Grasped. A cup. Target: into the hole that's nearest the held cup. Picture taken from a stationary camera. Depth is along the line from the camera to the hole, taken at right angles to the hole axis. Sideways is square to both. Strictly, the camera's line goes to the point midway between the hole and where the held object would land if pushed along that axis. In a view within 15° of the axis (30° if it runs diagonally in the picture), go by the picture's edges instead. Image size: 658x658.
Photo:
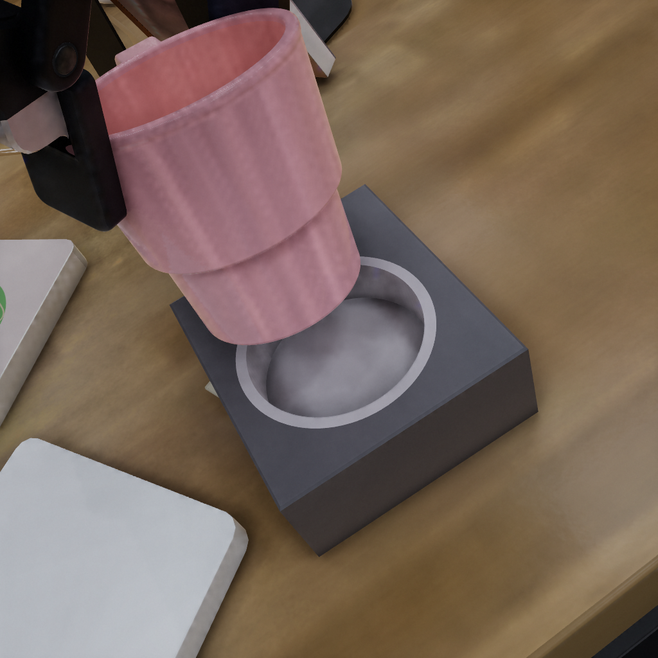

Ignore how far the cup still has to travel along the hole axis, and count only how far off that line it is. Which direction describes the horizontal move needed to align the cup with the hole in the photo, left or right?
Right
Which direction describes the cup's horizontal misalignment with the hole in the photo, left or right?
Left
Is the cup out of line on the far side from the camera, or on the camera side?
On the far side from the camera, 14.4 mm.
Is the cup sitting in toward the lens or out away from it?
out
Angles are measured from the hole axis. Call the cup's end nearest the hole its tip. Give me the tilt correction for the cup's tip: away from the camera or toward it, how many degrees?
Away from the camera, 13°
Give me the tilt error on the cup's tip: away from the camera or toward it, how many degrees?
Toward the camera, 13°
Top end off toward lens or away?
away
